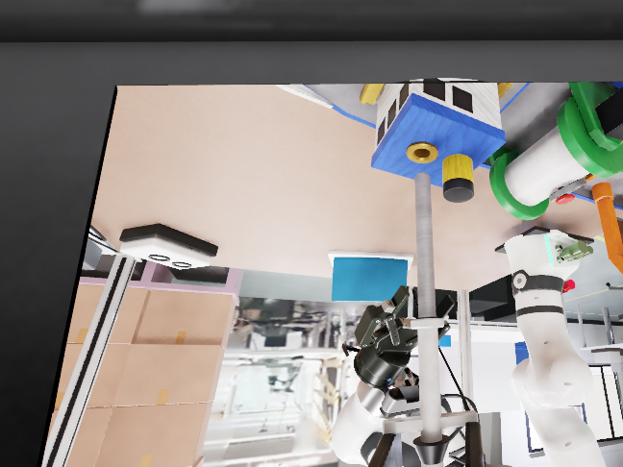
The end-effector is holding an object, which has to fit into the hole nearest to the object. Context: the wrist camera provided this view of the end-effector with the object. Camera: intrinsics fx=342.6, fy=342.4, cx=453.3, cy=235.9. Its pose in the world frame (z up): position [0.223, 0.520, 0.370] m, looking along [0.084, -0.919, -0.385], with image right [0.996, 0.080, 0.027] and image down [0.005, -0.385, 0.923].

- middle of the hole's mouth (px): (422, 154)
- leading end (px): (422, 174)
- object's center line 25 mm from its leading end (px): (423, 220)
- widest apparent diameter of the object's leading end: 15 px
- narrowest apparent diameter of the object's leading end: 6 px
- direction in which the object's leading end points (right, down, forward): [-0.06, -0.96, 0.26]
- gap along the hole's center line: 13.3 mm
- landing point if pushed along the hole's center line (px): (422, 152)
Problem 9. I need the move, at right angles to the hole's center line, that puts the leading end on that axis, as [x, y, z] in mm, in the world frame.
[-0.1, -1.5, 0.0]
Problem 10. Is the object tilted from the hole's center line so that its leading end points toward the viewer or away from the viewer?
toward
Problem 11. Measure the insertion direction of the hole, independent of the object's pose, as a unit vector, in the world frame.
[0.00, 0.00, -1.00]
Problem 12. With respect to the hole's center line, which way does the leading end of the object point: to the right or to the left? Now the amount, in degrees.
2° left
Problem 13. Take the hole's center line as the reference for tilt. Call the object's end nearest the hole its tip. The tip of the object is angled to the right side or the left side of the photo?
It is angled to the left side.
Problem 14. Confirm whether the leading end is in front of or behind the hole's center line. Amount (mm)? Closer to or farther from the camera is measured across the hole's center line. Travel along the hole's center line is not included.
1.5 mm in front
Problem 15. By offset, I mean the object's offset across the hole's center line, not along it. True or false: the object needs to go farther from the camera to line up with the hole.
True
